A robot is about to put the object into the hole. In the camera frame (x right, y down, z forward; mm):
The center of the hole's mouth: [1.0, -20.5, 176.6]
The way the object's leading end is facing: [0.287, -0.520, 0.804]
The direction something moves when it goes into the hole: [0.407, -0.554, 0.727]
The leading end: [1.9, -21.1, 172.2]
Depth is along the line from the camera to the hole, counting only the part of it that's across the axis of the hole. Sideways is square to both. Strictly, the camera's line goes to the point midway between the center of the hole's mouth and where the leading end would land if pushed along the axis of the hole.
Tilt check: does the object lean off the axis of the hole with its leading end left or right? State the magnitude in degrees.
4° left

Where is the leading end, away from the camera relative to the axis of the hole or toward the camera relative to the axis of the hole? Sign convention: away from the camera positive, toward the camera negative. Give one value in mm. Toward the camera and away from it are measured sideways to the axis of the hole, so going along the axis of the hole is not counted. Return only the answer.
-3.8

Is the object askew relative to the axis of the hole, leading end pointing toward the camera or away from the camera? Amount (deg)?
8° away
